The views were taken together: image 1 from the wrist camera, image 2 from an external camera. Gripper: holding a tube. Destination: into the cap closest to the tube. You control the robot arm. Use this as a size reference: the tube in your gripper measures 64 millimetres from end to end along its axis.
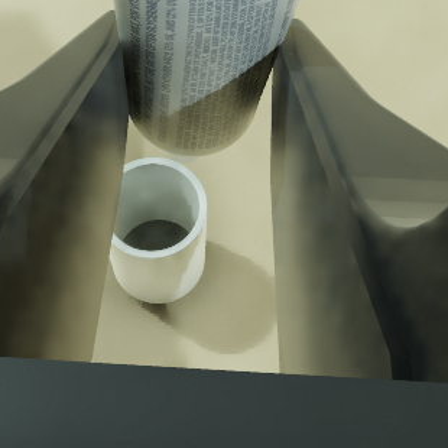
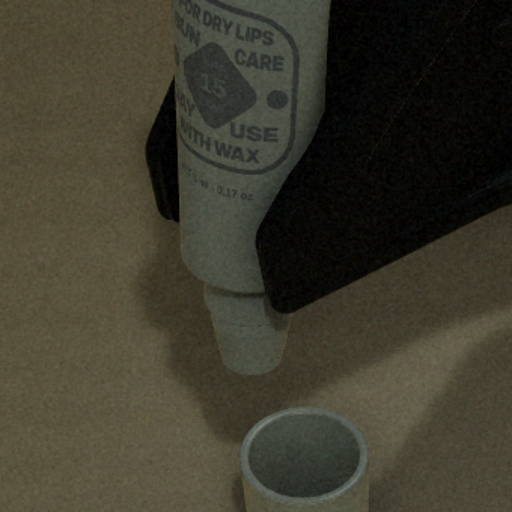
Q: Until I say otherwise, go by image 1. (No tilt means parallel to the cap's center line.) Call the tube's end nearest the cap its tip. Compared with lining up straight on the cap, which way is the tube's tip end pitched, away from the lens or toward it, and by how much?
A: Away from the lens, 8°
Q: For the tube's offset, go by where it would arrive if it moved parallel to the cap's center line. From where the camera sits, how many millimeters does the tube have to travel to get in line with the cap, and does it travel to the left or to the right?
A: 5.0 mm, to the left
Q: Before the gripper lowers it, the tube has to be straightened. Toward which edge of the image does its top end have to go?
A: Left
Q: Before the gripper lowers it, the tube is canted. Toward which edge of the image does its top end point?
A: Right
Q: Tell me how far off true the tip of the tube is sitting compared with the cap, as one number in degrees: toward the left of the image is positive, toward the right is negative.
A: 4°
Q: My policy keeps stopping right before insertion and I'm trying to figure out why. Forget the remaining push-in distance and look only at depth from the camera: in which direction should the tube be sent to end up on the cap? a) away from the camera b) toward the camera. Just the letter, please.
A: b
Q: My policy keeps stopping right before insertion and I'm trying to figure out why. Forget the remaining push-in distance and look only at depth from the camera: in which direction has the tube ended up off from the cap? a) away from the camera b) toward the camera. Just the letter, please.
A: a
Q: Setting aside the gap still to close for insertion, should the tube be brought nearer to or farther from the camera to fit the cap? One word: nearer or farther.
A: nearer
